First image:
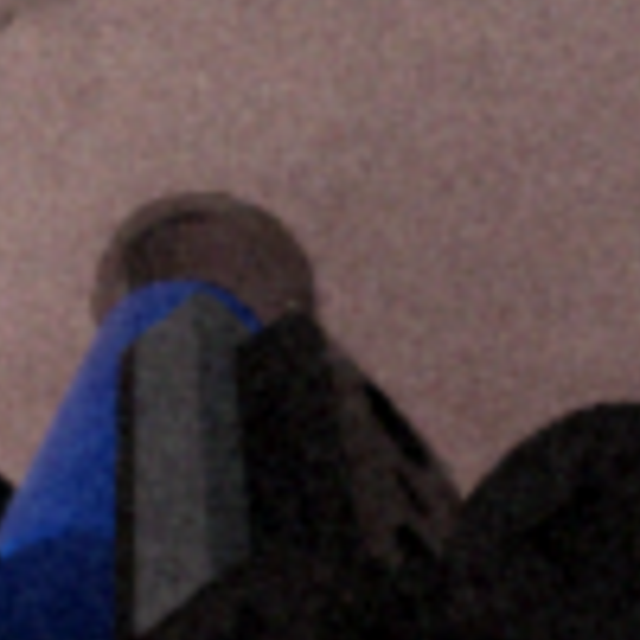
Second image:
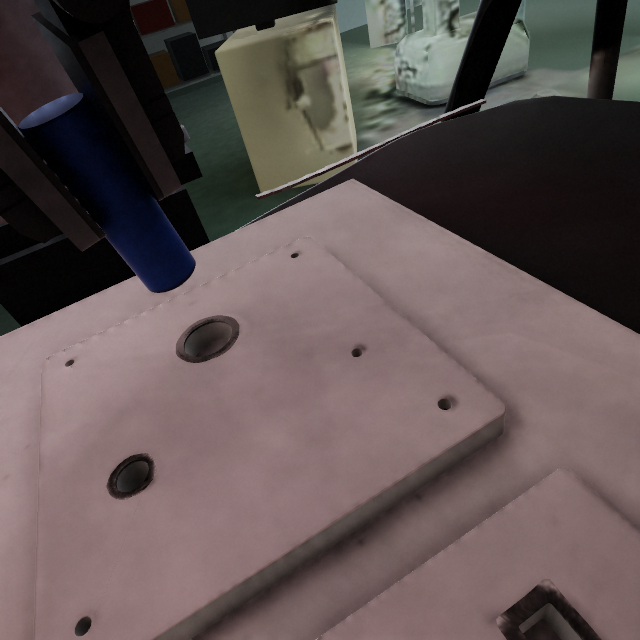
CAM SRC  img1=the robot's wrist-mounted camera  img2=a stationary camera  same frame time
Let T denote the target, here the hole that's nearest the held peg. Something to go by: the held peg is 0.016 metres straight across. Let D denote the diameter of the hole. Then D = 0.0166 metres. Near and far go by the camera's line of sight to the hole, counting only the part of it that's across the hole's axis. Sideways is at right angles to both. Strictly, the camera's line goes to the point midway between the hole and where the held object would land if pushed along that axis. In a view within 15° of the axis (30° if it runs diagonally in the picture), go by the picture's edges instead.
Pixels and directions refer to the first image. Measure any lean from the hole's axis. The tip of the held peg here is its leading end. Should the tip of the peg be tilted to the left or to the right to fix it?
The tip should be tilted to the left.
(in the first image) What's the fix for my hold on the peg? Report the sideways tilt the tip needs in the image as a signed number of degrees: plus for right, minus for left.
-3°
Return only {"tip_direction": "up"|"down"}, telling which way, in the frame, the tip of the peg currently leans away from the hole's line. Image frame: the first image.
{"tip_direction": "up"}
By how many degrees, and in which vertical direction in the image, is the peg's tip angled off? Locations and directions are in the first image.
7° up
